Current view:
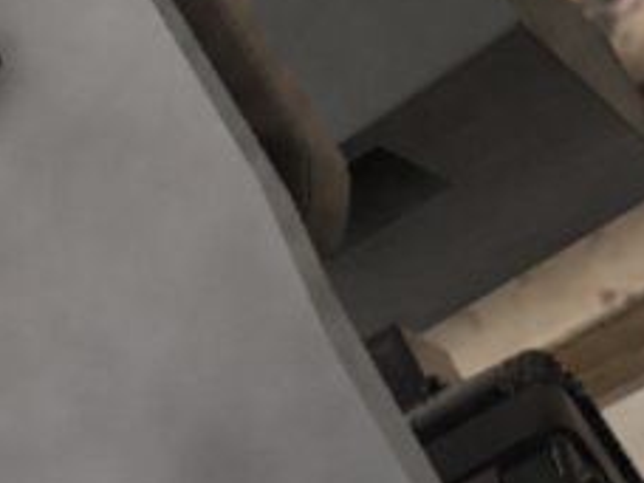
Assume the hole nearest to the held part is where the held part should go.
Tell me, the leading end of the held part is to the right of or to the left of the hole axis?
Left
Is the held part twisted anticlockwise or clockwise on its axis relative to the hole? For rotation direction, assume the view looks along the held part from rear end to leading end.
Clockwise
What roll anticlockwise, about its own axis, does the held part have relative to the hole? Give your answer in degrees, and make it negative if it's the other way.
-8
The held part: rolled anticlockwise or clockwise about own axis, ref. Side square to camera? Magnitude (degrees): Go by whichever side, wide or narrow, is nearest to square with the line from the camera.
14° anticlockwise
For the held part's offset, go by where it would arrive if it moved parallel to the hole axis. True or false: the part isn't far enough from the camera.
False
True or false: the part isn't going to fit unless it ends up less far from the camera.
True
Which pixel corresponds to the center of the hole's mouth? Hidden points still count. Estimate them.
(347, 211)
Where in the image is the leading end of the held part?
(351, 375)
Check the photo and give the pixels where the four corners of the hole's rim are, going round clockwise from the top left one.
(232, 241), (377, 144), (453, 184), (321, 267)
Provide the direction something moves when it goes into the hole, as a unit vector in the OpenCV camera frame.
[-0.40, -0.88, 0.27]
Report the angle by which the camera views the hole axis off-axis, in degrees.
69
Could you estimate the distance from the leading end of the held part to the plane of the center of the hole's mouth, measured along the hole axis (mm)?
22.7
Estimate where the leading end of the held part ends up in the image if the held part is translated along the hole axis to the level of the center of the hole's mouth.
(291, 245)
